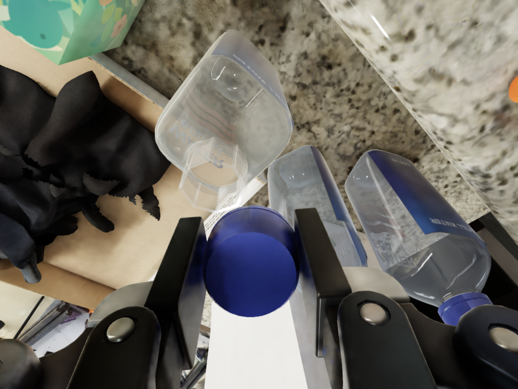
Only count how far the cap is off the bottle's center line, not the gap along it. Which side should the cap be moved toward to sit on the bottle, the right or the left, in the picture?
left
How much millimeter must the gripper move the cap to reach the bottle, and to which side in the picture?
16 mm to the left
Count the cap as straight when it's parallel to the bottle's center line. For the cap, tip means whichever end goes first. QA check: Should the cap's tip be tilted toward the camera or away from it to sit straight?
The tip should be tilted 27° toward the camera.
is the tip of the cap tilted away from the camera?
yes
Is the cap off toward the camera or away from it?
away
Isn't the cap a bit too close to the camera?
No
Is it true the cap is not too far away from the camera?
No
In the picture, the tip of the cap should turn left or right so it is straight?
left
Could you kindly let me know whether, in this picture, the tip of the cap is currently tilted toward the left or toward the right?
The tip is tilted toward the right.
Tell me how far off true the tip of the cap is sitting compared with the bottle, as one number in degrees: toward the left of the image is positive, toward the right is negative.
-4°
